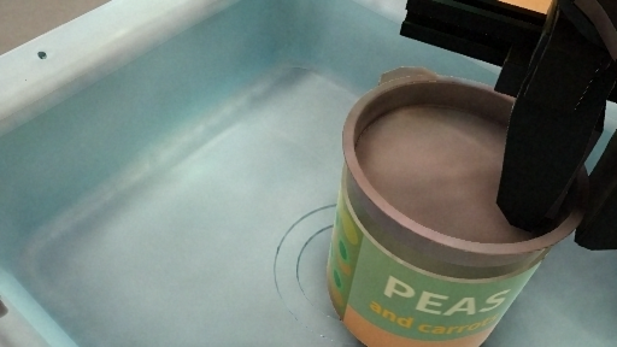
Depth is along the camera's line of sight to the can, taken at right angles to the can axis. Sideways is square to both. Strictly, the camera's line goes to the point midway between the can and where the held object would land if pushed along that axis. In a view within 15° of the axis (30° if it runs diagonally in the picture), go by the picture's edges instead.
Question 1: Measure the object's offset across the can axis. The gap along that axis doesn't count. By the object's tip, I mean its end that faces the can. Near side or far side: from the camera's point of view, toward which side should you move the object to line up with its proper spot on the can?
Far side
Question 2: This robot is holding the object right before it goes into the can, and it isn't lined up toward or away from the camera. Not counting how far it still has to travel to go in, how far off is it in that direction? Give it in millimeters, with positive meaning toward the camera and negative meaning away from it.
+0.8 mm
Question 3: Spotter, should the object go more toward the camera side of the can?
No
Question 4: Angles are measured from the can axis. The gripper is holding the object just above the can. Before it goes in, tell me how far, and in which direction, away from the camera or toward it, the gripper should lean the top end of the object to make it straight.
4 degrees, toward the camera
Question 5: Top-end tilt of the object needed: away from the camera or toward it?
The top end needs tilting 4° toward the camera.
